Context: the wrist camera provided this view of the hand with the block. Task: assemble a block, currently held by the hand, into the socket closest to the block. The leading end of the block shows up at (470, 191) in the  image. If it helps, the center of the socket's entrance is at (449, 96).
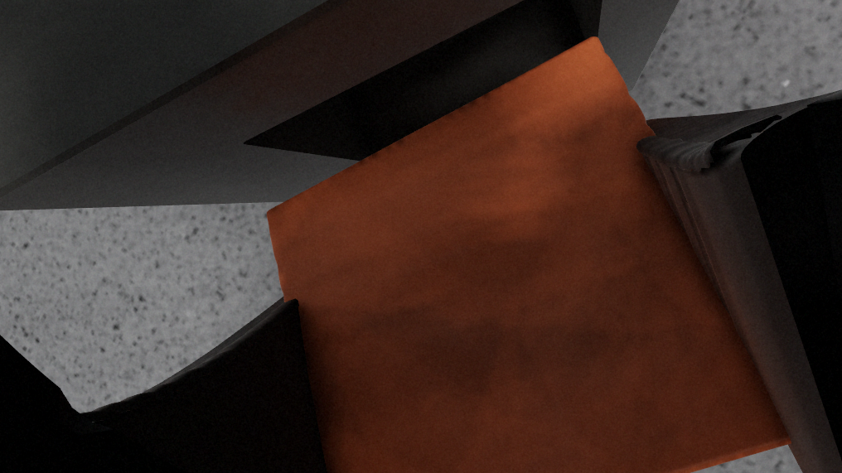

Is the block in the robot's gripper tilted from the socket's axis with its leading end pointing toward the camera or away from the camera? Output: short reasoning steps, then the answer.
If it were straight, the block would be seen about 86° from end-on
It's seen about 64° from end-on
Its rear end leans 86 - 64 = 22° toward the camera, so its leading end points away from the camera
Final answer: away
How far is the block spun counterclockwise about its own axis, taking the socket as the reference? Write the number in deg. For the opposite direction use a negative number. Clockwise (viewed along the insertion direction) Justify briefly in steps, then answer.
Across its leading end, its midline runs from (349, 250) to (611, 122)
Matched to the socket, that would run from (350, 250) to (611, 121)
So it's rolled about 1° clockwise
Final answer: -1
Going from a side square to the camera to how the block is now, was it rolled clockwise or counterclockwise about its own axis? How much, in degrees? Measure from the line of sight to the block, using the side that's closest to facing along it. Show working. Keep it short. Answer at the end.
Across its leading end, its midline runs from (349, 250) to (611, 122)
Square to the camera, that would run from (338, 243) to (611, 135)
So it's rolled about 10° counterclockwise
Final answer: 10° counterclockwise
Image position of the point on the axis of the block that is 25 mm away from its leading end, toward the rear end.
(512, 298)
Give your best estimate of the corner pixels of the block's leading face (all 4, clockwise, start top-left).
(262, 210), (596, 30), (620, 177), (404, 275)
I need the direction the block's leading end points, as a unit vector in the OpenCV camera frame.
[-0.29, -0.87, 0.38]
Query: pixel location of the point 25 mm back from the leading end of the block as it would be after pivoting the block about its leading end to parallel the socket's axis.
(512, 300)
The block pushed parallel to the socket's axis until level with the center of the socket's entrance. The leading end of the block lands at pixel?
(436, 101)
